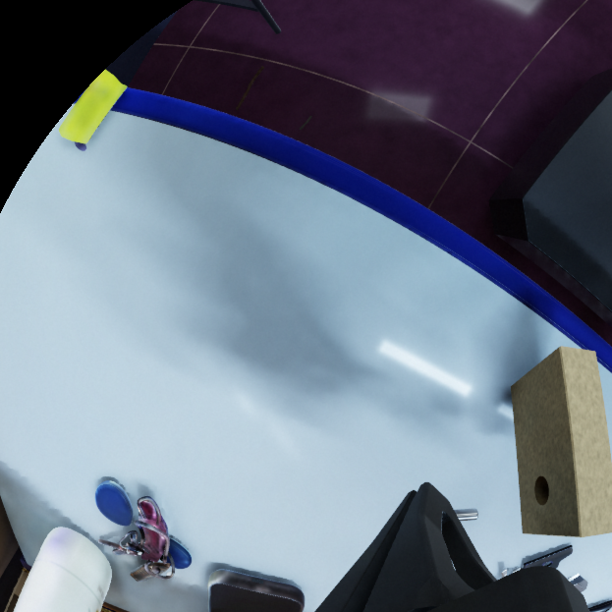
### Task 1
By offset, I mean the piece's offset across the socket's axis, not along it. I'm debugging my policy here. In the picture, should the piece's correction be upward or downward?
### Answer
Upward
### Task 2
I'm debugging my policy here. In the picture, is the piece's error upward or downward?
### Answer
Downward
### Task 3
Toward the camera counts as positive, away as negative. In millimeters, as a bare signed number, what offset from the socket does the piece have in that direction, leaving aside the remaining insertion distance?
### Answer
-5.5
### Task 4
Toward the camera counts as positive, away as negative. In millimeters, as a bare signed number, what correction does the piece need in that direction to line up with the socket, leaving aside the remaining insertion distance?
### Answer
5.5
